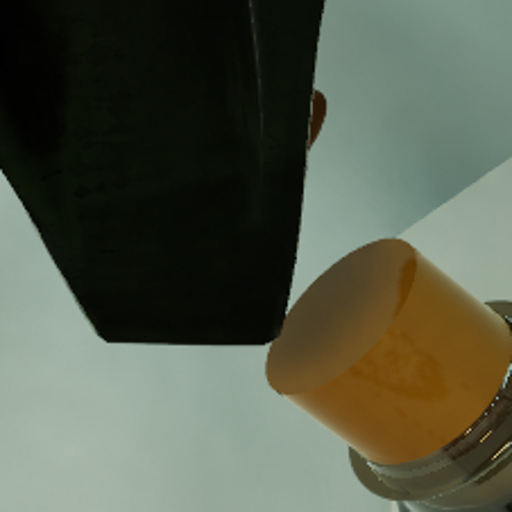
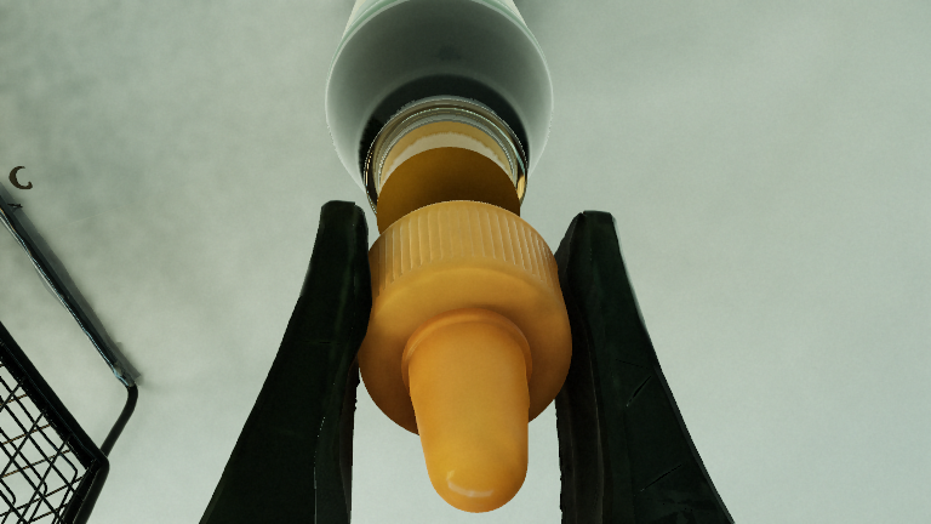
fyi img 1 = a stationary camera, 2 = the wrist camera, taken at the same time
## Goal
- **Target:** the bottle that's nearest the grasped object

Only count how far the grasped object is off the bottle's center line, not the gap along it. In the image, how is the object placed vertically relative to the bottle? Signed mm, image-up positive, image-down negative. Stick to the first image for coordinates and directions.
+4.0 mm
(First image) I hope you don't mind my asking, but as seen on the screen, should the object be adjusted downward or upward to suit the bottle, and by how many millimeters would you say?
Downward, 4.0 mm
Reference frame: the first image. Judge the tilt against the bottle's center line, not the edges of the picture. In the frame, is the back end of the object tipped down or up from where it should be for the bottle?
up
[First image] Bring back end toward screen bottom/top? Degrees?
Toward screen bottom, 2°
